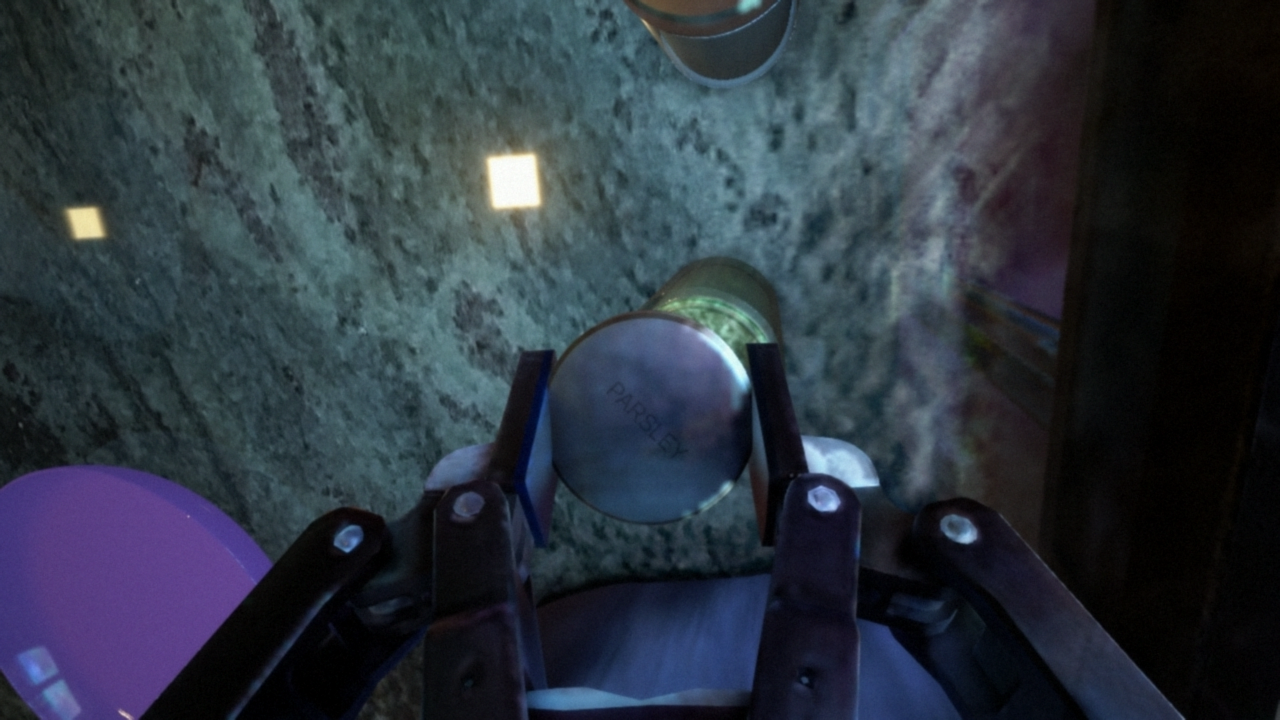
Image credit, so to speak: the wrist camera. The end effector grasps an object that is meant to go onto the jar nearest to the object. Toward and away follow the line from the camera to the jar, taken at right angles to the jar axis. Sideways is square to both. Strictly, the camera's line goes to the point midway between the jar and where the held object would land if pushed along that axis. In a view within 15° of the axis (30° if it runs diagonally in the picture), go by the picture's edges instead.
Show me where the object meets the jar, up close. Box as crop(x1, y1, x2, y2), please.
crop(470, 160, 840, 530)
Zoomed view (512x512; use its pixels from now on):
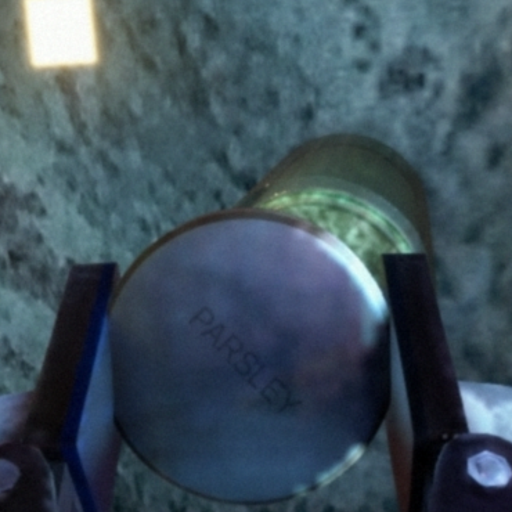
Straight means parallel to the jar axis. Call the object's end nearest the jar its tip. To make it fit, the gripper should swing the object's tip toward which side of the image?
Right
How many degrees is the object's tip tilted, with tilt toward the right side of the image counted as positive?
-4°
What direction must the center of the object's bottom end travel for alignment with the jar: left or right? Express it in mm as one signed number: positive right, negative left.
+6.8
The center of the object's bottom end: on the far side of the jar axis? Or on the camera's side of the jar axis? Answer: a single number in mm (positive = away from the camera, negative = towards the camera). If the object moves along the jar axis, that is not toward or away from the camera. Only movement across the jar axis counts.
+5.8
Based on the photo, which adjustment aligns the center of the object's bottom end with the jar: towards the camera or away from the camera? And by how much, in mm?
5.8 mm towards
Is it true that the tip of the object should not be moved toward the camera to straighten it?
No
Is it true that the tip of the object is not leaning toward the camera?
Yes
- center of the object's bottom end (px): (249, 345)
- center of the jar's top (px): (310, 306)
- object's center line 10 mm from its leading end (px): (246, 358)
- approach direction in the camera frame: [0.19, -0.27, 0.94]
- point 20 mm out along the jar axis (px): (296, 346)
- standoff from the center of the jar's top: 13.1 mm
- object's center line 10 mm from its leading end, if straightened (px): (237, 368)
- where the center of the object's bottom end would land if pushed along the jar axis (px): (262, 319)
